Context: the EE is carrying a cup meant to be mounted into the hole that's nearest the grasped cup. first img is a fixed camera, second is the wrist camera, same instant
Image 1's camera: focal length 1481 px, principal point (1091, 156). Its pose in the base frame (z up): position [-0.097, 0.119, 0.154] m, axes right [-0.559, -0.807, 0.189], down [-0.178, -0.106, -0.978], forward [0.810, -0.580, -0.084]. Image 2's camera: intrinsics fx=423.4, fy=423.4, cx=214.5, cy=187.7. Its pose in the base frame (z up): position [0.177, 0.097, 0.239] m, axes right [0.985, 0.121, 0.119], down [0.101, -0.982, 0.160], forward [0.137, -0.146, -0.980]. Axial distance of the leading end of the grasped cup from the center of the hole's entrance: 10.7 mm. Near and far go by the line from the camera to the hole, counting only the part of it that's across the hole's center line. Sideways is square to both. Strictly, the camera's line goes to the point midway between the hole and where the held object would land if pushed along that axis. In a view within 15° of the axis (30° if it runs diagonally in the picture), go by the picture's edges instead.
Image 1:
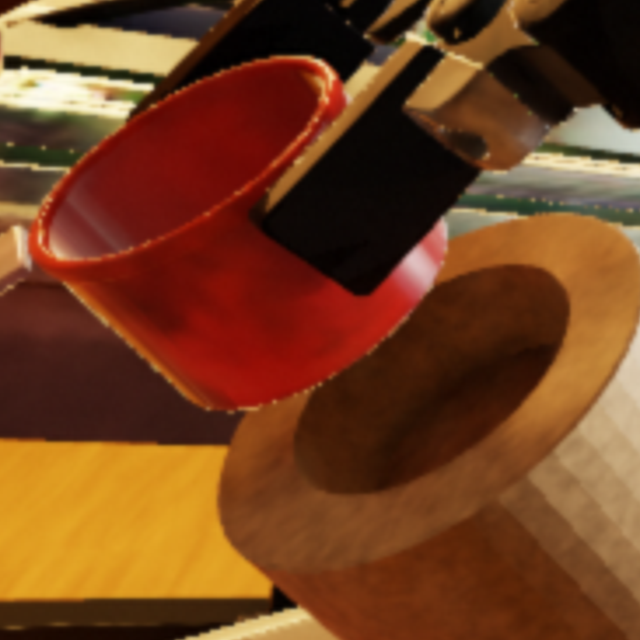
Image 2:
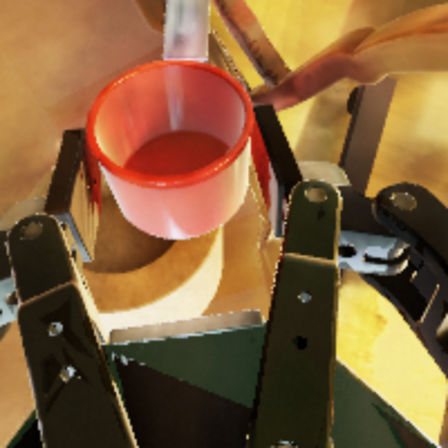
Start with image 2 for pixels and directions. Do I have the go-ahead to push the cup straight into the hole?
Not yet. Shift the cup 25.3 mm left. Then slide it straight in.
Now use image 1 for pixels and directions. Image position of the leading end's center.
(317, 301)
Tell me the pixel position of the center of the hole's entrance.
(432, 371)
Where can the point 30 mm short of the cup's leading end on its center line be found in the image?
(206, 179)
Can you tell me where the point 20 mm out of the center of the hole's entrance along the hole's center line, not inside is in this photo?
(362, 293)
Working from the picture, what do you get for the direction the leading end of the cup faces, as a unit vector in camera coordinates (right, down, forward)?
[0.29, 0.73, 0.62]
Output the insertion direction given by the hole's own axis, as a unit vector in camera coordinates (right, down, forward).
[0.31, 0.73, 0.61]
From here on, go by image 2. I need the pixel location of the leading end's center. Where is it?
(181, 180)
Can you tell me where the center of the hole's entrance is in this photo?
(120, 212)
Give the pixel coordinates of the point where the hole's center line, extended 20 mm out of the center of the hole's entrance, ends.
(108, 182)
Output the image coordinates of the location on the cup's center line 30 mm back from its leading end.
(171, 126)
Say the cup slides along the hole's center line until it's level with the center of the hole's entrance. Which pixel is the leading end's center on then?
(183, 196)
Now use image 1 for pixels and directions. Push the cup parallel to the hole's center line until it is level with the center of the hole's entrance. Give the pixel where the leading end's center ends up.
(354, 341)
